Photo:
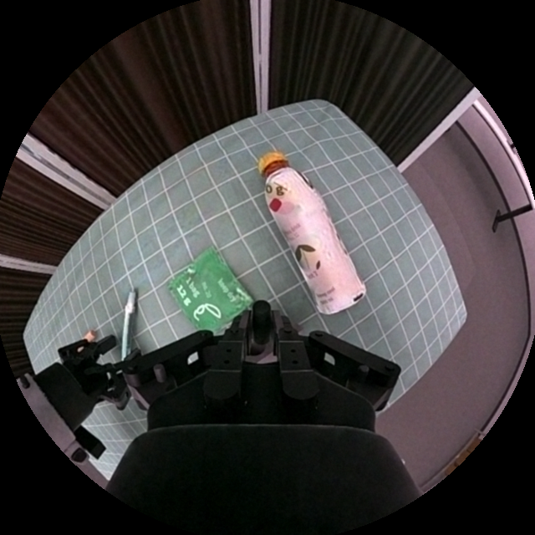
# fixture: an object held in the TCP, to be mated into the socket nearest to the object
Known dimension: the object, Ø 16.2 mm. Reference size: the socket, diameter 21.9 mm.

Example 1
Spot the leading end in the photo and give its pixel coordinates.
[261, 337]

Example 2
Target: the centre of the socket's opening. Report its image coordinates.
[254, 347]

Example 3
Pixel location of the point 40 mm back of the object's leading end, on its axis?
[261, 307]

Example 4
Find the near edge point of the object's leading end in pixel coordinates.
[262, 344]

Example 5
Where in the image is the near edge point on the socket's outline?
[254, 355]

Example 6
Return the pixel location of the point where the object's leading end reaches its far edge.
[261, 330]

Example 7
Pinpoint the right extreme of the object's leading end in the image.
[270, 336]

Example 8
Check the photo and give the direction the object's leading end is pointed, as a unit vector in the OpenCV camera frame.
[-0.02, 0.82, 0.57]

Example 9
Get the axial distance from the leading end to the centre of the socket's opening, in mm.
13.6 mm

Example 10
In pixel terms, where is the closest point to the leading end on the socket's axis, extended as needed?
[253, 337]

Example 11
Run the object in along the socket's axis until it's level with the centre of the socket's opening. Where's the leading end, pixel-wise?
[262, 347]

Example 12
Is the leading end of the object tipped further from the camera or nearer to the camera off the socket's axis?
further
